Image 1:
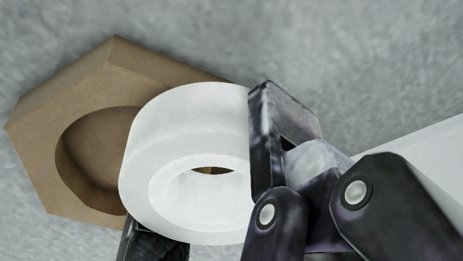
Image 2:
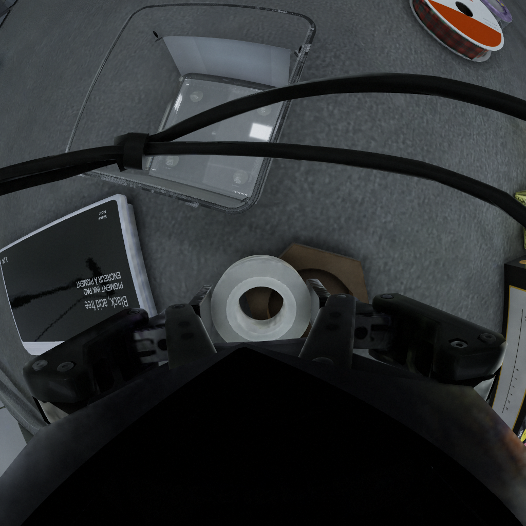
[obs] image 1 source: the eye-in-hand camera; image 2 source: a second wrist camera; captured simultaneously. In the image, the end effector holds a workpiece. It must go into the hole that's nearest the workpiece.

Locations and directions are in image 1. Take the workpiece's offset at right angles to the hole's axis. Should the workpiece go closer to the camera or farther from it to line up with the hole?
Farther
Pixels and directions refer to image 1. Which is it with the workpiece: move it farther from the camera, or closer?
Move it farther from the camera, 18 mm.
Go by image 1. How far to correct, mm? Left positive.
26 mm
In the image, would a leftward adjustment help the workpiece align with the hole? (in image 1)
Yes
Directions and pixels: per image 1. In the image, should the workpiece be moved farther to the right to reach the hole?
No
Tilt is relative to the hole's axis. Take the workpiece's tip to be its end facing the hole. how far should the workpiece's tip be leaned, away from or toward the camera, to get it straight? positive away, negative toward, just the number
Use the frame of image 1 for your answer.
+3°
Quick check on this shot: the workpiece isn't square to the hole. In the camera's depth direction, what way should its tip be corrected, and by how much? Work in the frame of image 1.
Away from the camera, 3°
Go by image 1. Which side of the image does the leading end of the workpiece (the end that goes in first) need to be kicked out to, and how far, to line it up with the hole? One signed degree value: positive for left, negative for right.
4°
